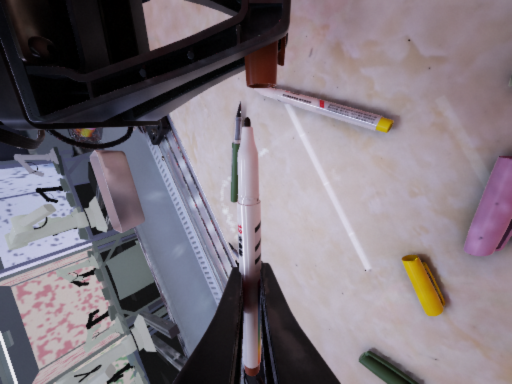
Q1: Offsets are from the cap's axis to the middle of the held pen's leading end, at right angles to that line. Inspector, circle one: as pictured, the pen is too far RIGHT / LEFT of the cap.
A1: Left
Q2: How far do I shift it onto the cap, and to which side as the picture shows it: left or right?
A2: 5 mm to the right
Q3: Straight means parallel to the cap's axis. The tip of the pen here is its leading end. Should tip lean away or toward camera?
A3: toward
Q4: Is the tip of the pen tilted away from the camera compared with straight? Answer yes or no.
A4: yes
